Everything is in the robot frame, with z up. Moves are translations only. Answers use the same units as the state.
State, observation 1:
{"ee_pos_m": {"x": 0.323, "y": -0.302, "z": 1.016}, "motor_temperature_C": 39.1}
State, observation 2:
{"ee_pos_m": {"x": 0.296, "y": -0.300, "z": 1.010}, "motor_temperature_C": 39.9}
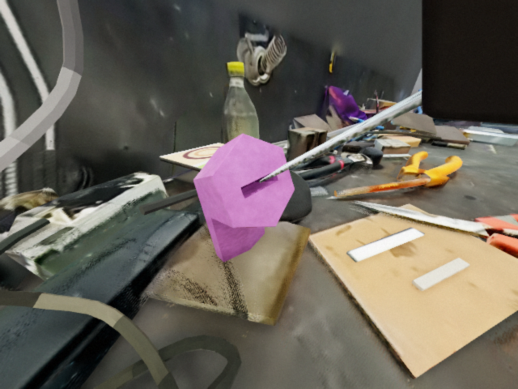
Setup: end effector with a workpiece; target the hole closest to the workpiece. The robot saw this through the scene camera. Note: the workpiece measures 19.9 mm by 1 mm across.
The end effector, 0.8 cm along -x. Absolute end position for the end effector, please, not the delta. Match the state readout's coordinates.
{"x": 0.288, "y": -0.300, "z": 1.010}
